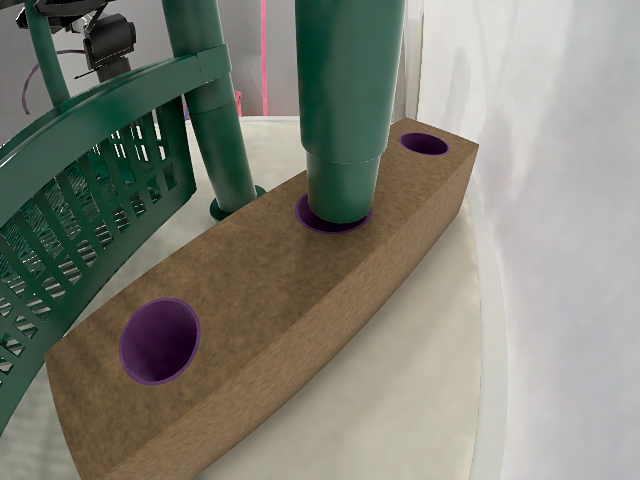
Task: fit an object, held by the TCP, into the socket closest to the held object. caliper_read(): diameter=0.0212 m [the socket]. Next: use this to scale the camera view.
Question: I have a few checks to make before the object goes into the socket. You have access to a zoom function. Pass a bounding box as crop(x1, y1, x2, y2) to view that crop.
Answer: crop(190, 0, 560, 370)
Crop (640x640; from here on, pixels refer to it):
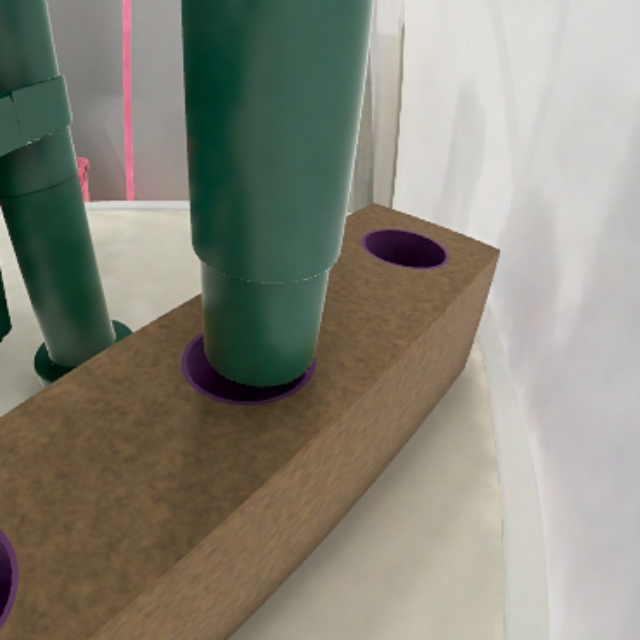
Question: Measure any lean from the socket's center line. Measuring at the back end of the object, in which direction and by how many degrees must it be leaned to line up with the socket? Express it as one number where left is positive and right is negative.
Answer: +3°
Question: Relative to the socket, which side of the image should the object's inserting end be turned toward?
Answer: Right
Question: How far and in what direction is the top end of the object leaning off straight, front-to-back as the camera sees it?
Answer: 5° toward the camera
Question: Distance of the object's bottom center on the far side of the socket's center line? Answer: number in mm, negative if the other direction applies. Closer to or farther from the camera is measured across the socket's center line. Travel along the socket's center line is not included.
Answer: -1.0
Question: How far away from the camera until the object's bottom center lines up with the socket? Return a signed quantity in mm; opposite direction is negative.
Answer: 1.0
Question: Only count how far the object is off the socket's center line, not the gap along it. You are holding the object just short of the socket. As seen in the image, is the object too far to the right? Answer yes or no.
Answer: Yes
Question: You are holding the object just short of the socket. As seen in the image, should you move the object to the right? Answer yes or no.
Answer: No
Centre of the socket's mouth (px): (248, 358)
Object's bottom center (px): (259, 346)
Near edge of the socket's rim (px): (248, 401)
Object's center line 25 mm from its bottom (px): (268, 210)
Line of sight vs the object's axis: 47 degrees
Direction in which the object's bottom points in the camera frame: [0.00, 0.63, 0.78]
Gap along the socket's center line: 3.3 mm
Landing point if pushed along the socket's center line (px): (259, 361)
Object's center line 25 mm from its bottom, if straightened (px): (258, 203)
